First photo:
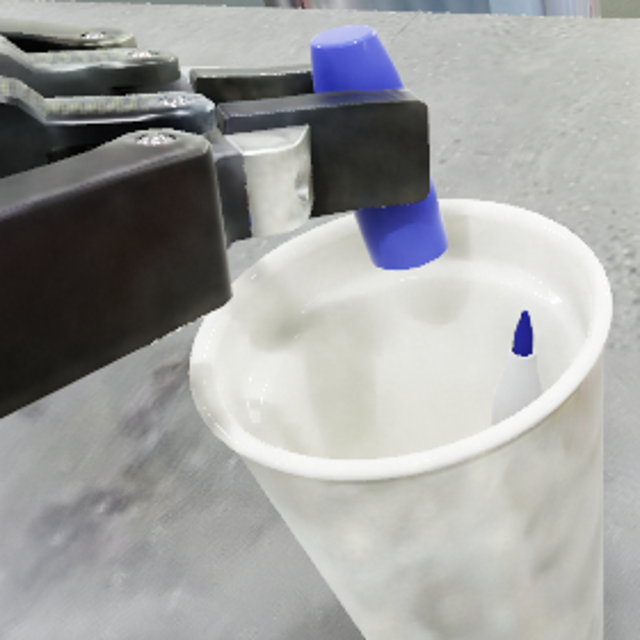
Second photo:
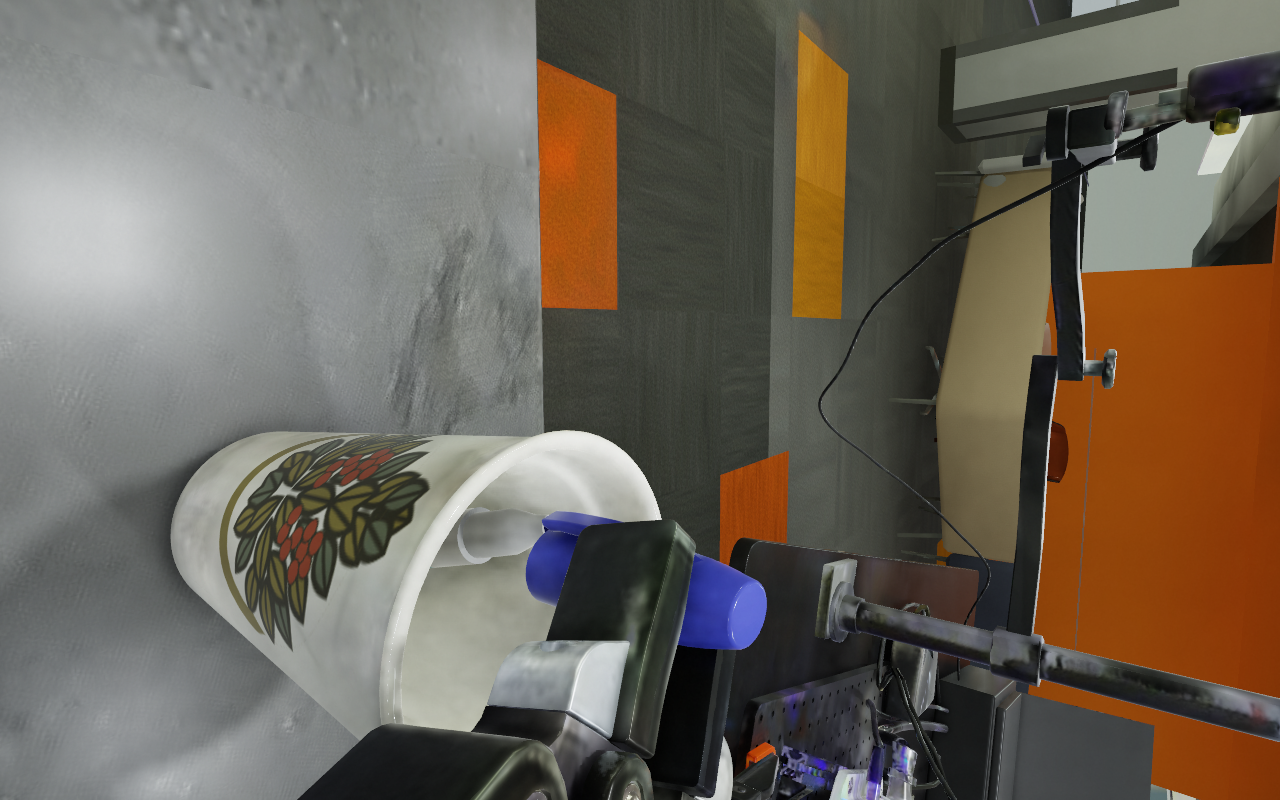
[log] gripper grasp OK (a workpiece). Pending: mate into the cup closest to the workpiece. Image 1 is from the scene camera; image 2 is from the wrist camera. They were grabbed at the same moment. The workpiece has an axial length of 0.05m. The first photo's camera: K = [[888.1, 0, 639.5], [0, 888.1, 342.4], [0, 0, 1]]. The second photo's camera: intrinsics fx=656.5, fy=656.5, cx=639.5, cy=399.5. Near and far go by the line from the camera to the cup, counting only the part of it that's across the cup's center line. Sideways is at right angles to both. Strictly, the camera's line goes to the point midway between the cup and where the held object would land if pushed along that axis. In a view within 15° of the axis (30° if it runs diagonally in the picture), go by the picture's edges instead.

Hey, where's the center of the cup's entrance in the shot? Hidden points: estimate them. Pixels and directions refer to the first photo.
[404, 310]
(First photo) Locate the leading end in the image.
[409, 250]
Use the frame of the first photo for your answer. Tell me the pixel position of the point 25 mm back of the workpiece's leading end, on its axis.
[378, 152]
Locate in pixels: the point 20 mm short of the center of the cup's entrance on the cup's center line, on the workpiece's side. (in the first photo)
[382, 235]
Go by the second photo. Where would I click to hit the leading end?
[556, 563]
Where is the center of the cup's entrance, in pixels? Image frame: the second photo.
[560, 622]
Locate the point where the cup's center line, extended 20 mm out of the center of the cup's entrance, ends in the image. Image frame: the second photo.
[627, 646]
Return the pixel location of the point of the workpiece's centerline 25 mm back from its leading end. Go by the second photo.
[640, 586]
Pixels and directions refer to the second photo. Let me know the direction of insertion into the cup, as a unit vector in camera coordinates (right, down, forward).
[-0.80, -0.06, 0.60]
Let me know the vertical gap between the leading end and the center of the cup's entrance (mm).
3.7
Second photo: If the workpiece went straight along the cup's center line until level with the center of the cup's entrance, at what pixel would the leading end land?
[544, 560]
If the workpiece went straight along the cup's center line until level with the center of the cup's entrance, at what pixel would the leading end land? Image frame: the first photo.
[413, 263]
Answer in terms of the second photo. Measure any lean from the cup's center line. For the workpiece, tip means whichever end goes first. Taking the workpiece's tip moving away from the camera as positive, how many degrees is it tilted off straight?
4°
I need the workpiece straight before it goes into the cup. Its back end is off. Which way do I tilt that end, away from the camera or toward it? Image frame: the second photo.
Away from the camera.
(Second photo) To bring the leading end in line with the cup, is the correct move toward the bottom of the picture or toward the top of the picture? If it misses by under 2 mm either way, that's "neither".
down
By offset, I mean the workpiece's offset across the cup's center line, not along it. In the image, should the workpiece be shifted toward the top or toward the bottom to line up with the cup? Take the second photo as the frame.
Toward the bottom
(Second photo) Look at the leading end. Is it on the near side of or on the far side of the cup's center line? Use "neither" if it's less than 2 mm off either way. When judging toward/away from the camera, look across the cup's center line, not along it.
near side
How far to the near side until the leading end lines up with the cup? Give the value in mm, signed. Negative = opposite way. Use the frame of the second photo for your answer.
-12.4
